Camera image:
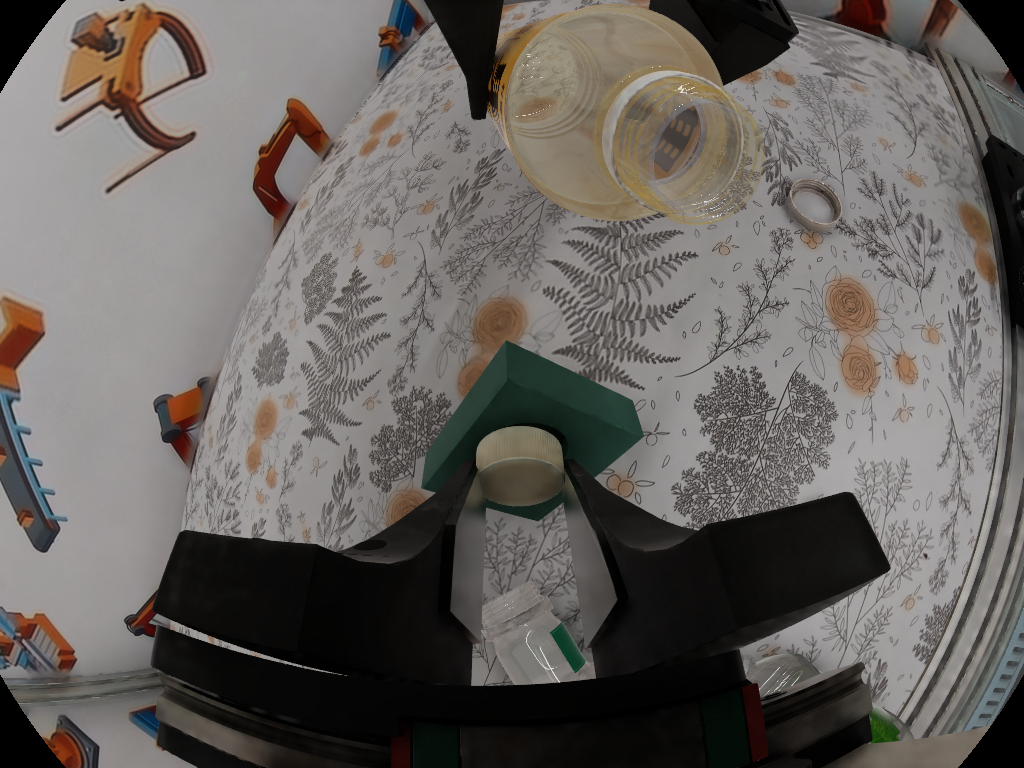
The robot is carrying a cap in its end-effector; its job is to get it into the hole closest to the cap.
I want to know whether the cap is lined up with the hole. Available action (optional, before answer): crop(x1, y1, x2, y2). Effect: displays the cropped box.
crop(370, 340, 570, 540)
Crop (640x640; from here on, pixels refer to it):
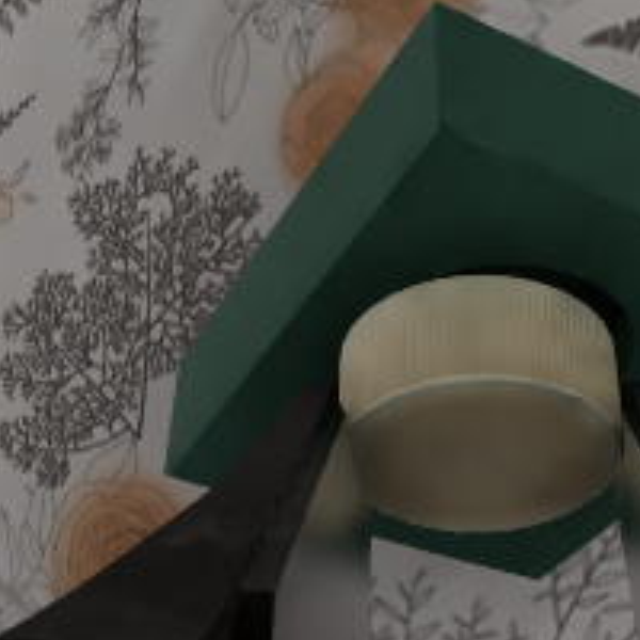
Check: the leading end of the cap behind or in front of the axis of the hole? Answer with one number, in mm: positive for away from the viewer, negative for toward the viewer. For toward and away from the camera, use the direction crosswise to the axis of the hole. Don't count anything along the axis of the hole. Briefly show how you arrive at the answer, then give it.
Leading end at [477, 363], hole at [501, 354]
Gap along the axis ≈ 4.6 mm
Pushed straight in, it lands at [476, 332]
Its miss has a component of 23.4 px toward the viewer
Scale that way ≈ 5.41 px/mm
Offset = 23.4 / 5.41 = 4.3 mm
Answer: -4.3
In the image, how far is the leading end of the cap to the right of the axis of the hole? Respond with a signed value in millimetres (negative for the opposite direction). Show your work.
Leading end at [477, 363], hole at [501, 354]
Gap along the axis ≈ 4.6 mm
Pushed straight in, it lands at [476, 332]
Its miss has a component of 23.5 px to the left
Scale that way ≈ 8.71 px/mm
Offset = 23.5 / 8.71 = 2.7 mm
Answer: -2.7
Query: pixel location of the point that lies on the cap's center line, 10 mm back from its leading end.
[480, 437]
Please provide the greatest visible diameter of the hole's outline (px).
267 px
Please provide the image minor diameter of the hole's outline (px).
165 px
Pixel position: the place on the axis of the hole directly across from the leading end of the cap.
[502, 385]
